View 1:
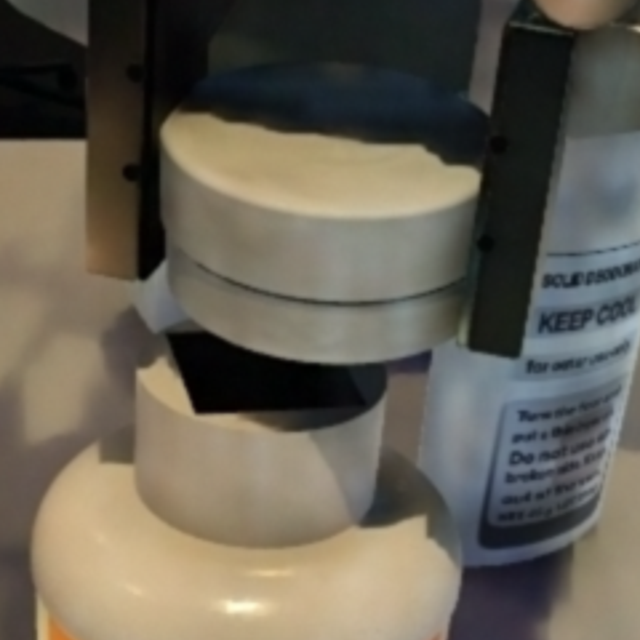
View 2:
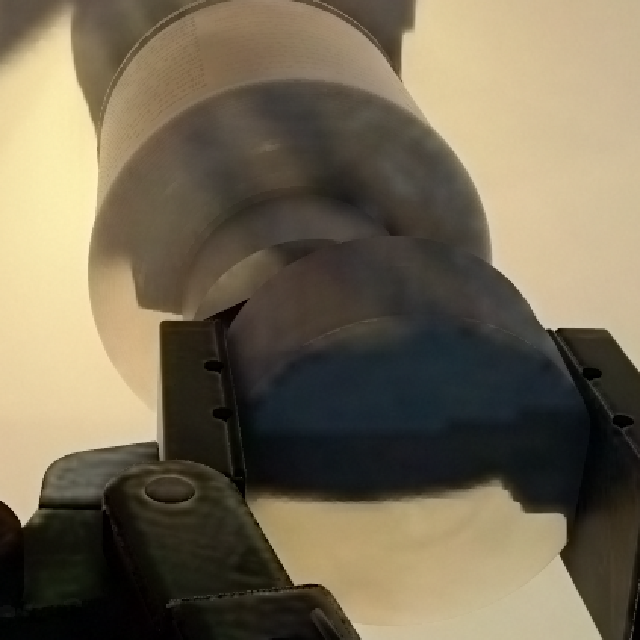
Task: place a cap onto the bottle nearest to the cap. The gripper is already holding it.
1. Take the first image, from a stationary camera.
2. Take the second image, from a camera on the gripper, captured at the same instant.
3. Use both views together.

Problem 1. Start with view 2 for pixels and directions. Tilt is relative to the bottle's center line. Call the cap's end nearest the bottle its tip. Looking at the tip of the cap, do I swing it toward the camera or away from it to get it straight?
Away

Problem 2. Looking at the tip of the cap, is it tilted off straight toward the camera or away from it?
Toward
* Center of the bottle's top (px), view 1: x=263, y=368
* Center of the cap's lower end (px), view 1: x=327, y=275
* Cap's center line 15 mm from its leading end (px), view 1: x=334, y=162
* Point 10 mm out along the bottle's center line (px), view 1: x=268, y=295
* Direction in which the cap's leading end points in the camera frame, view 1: [-0.10, 0.78, 0.61]
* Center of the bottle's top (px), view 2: x=310, y=355
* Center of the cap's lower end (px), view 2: x=380, y=384
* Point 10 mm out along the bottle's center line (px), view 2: x=320, y=391
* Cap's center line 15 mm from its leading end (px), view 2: x=400, y=459
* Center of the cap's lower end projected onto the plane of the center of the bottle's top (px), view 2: x=363, y=337
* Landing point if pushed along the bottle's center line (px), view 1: x=318, y=369

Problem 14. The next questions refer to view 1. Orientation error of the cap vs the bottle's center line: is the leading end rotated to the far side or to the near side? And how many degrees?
Far side, 6 degrees
